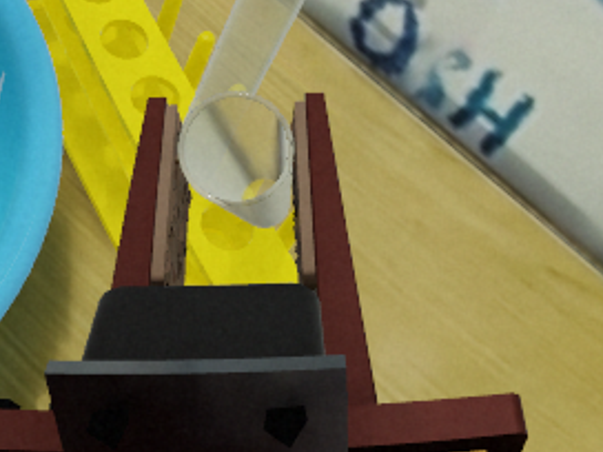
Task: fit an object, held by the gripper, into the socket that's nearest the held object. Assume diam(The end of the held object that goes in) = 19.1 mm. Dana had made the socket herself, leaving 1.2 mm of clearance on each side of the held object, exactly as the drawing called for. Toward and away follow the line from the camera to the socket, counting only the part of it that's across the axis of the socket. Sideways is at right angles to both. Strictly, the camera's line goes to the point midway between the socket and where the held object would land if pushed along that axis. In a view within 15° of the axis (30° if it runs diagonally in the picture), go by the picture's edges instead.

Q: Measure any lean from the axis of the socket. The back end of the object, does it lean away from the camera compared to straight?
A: No
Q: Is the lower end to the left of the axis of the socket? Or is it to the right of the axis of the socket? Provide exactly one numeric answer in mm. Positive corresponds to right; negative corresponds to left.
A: 7.8
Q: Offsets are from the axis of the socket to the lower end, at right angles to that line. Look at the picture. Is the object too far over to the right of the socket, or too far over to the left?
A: right
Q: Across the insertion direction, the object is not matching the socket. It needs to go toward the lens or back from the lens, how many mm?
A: Toward the lens, 11.9 mm.
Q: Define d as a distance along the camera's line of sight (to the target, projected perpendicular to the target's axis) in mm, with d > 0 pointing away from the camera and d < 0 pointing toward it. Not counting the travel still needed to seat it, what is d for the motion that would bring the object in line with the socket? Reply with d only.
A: -11.9
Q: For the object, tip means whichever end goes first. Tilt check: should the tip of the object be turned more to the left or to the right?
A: left
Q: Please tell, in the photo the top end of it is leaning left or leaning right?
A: left
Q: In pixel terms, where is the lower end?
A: (264,203)
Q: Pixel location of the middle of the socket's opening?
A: (227,225)
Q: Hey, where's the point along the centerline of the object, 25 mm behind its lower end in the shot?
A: (263,200)
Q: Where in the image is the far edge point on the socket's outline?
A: (239,206)
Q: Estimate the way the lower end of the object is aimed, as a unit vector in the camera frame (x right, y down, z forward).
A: [-0.10, 0.18, 0.98]
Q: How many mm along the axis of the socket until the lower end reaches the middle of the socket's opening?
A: 9.6 mm
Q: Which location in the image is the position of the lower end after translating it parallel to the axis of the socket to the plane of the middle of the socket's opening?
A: (257,214)
